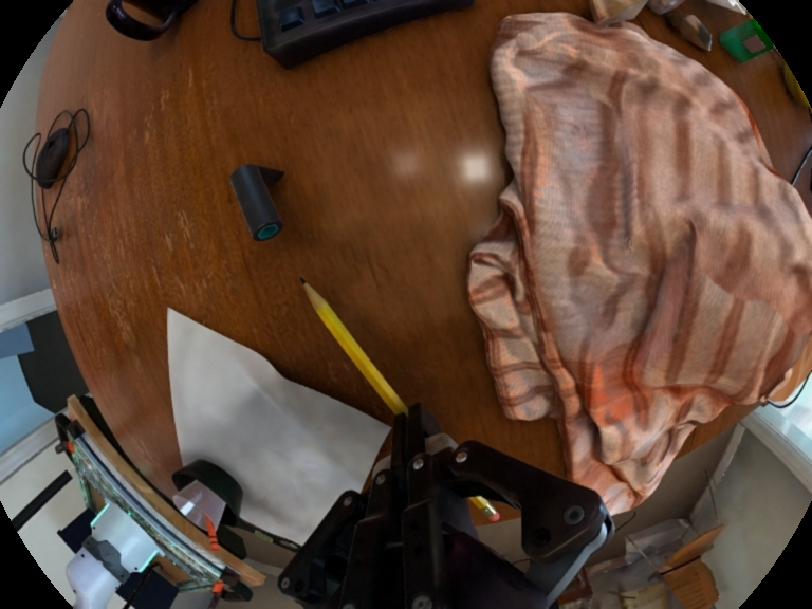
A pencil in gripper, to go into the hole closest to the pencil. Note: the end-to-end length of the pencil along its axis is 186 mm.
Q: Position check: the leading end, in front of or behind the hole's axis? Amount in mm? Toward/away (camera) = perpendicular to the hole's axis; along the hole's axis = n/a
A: 1.4 mm behind
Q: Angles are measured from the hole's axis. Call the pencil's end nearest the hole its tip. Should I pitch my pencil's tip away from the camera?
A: Yes.
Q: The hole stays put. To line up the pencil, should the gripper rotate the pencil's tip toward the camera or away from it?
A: Rotate the tip 6° away from the camera.
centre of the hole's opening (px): (268, 231)
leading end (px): (299, 276)
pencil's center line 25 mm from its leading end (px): (329, 317)
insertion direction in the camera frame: [-0.49, -0.87, 0.07]
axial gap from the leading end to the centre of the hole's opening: 29.3 mm
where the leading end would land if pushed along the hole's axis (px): (277, 228)
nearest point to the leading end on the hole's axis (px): (290, 280)
